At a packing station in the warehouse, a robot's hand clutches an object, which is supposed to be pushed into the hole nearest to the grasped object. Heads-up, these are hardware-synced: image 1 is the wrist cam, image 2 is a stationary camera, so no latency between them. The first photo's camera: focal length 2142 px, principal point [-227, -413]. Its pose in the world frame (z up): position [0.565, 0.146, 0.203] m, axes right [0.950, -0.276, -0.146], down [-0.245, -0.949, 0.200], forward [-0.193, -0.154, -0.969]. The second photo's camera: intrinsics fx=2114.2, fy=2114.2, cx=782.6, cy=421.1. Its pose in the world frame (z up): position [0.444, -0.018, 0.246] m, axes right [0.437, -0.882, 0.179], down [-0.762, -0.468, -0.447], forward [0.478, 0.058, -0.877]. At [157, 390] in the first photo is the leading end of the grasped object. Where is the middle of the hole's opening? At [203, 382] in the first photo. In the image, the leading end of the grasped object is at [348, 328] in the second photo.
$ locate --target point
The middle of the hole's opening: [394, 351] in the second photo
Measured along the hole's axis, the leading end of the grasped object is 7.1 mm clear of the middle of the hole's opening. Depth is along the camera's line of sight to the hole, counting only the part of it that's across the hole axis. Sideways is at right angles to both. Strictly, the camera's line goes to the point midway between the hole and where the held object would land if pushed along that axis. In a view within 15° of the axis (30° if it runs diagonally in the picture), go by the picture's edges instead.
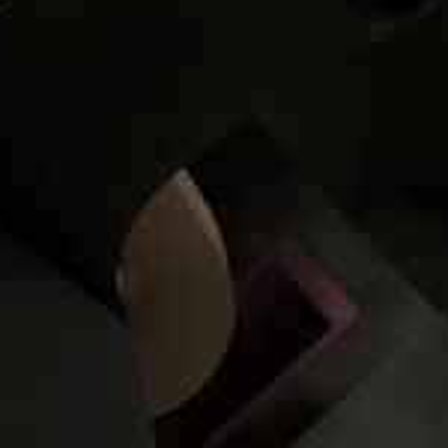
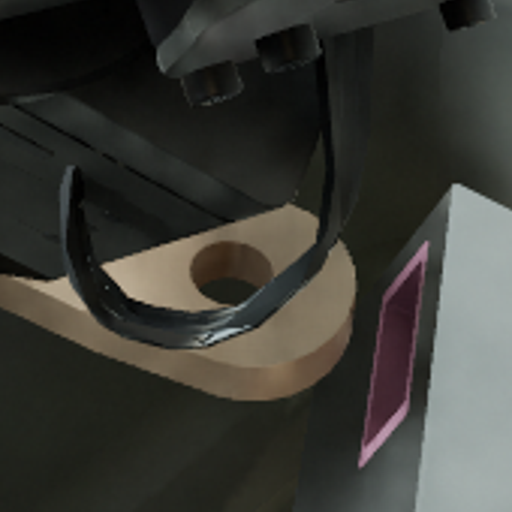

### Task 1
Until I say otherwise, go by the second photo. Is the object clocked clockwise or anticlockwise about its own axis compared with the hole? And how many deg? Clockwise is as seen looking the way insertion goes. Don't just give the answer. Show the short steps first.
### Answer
Across its leading end, its midline runs from [332, 369] to [364, 289]
Matched to the hole, that would run from [334, 360] to [363, 297]
So it's rolled about 16° clockwise
So: clockwise, 16°
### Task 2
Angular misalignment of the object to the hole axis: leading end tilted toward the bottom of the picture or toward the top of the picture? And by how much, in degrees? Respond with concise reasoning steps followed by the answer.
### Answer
Leading end at [348, 328]
20 mm back along its center line: [174, 273]
If it were straight, that would be at [181, 253]
The difference has a component of 21.8 px toward the bottom of the picture
At about 9.16 px/mm, that's 21.8 / 9.16 = 2.4 mm
Its back end leans asin(2.4 / 20) = 7° that way, so its leading end points toward the top of the picture
So: up, 7°
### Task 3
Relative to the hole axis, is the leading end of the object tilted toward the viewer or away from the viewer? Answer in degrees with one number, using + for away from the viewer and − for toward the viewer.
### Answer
-21
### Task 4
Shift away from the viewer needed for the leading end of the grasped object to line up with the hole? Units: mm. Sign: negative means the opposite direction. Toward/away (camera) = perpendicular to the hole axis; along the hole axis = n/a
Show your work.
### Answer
The second photo: leading end at [348, 328], hole at [394, 351]
The first photo: leading end at [157, 390], hole at [203, 382]
Let g be the gap along the axis, d the offset away from the second photo's camera, and s the offset downward in the second photo
s ≈ -0.2 mm
In the second photo it looks 5.6 mm out along the axis: 0.96 g + 0.28 d = 5.6
In the first photo it looks -3.3 mm across the axis (right is positive): 0.78 d - 0.62 s = -3.3
Solving: g = 7.1 mm, d = -4.4 mm
So: +4.4
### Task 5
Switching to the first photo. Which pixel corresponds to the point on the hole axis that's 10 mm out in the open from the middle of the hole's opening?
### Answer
[150, 325]
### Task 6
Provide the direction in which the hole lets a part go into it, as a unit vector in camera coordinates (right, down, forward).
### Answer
[0.56, 0.67, 0.49]
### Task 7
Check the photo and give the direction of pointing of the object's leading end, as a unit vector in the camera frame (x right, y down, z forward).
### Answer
[0.49, 0.86, 0.15]
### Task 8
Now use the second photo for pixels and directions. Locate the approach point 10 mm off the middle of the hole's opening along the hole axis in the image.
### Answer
[316, 315]
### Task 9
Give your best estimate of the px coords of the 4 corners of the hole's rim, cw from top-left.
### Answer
[423, 256], [404, 402], [364, 449], [385, 304]
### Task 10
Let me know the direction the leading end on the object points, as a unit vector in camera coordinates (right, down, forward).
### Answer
[0.95, 0.30, 0.09]
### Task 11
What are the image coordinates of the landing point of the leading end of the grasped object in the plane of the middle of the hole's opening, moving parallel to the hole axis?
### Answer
[405, 354]
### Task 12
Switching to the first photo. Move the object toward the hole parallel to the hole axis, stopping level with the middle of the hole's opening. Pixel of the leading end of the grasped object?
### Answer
[196, 430]
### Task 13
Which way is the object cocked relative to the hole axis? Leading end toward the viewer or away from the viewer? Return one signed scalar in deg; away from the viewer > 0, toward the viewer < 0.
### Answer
-19
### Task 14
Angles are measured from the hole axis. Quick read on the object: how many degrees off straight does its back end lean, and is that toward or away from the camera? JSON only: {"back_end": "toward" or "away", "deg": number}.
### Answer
{"back_end": "away", "deg": 19}
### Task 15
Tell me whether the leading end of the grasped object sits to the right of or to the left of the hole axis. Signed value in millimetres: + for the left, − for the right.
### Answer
+3.4
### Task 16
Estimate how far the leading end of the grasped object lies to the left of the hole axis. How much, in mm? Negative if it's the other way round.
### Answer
+3.4
